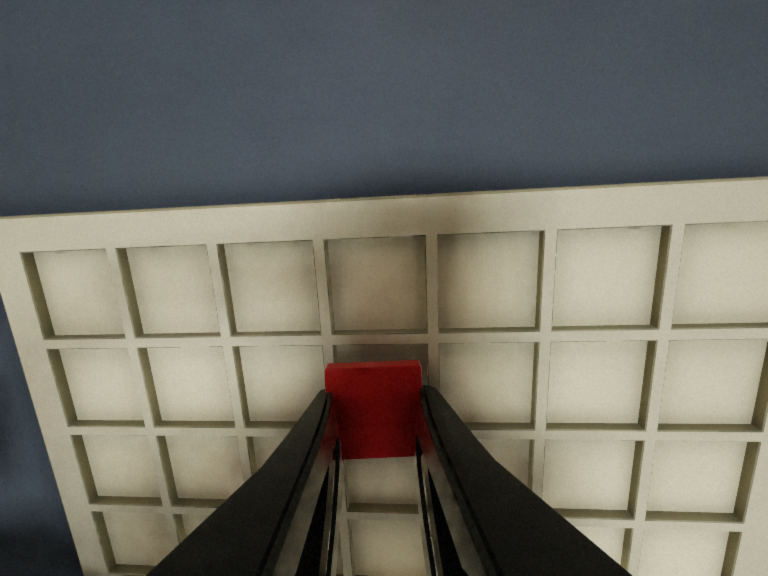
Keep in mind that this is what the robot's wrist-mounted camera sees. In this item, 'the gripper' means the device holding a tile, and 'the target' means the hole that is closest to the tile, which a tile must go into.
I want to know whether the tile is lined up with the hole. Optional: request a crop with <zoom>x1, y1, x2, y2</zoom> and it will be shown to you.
<zoom>280, 320, 450, 490</zoom>
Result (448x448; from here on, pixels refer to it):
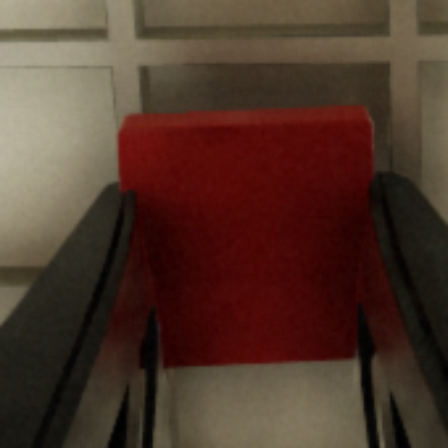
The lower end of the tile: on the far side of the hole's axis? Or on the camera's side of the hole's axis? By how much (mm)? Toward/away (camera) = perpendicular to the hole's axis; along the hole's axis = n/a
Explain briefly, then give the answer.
Leading end at [249, 225], hole at [268, 179]
Gap along the axis ≈ 5.2 mm
Pushed straight in, it lands at [254, 199]
Its miss has a component of 23.0 px away from the camera
Scale that way ≈ 8.27 px/mm
Offset = 23.0 / 8.27 = 2.8 mm
So: 2.8 mm to the far side
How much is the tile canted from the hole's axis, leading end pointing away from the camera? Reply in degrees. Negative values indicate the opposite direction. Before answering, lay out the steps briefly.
If it were straight, the tile would be seen about 32° from end-on
It's seen about 25° from end-on
Its tail end leans 32 - 25 = 7° towards the camera, so its leading end points away from the camera
So: 7
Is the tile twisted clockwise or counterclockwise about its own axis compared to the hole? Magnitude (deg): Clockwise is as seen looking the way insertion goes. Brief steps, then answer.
Across its leading end, its midline runs from [127, 230] to [369, 220]
Matched to the hole, that would run from [127, 232] to [369, 218]
So it's rolled about 1° clockwise
So: 1 deg clockwise
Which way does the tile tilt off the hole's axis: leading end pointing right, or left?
left
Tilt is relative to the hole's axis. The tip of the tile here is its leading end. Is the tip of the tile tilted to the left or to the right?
The tip is tilted to the left.
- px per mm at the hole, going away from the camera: 8.3
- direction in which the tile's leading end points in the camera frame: [-0.03, -0.12, 0.99]
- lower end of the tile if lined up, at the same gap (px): [264, 203]
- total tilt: 9 deg
